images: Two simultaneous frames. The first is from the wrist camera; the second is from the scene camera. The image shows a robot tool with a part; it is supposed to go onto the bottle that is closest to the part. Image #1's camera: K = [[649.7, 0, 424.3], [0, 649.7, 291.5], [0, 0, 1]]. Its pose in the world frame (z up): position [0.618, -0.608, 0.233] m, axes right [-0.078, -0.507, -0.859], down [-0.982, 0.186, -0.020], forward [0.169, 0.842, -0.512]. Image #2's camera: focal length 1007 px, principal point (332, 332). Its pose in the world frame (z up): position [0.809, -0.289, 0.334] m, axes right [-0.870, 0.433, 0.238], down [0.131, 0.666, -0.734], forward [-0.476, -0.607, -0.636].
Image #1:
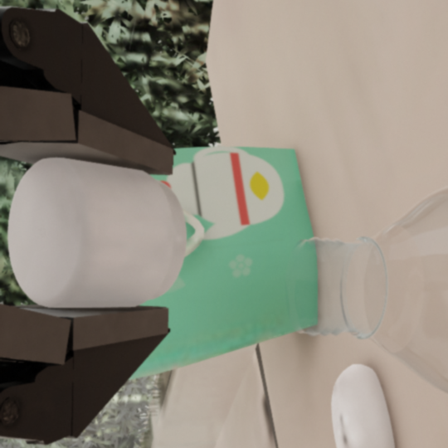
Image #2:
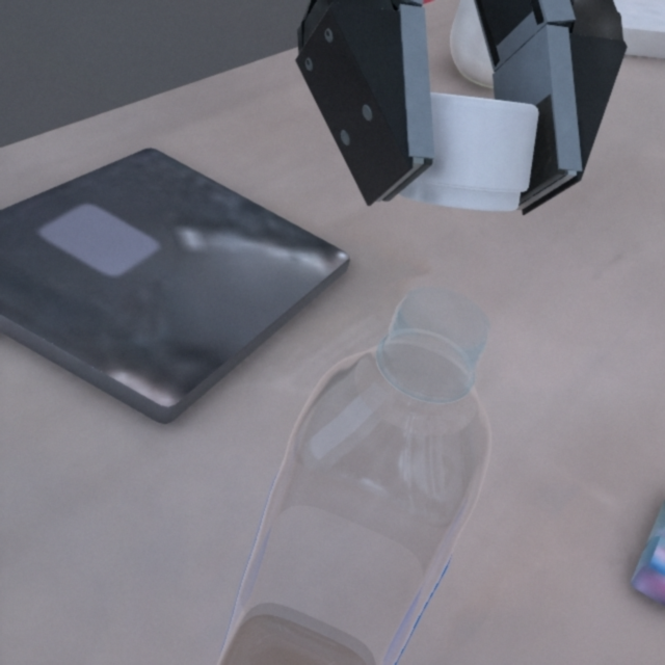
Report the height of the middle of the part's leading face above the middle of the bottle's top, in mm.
40.3 mm
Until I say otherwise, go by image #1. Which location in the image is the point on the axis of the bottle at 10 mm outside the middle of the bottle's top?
(272, 285)
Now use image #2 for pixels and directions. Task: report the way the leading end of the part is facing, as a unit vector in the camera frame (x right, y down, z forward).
[-0.11, 0.96, 0.25]
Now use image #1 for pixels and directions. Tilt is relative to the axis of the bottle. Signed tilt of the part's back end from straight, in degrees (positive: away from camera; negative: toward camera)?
-27°
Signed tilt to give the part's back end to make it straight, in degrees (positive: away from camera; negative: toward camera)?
+27°
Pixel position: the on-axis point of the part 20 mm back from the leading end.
(64, 233)
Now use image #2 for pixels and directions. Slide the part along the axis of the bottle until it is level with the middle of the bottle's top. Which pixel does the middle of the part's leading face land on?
(409, 324)
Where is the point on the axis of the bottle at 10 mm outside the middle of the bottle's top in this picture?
(455, 294)
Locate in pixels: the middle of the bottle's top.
(443, 322)
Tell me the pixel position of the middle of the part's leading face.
(457, 201)
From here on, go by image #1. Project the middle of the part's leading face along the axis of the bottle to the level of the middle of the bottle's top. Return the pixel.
(308, 248)
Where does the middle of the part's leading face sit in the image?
(148, 239)
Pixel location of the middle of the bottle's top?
(308, 286)
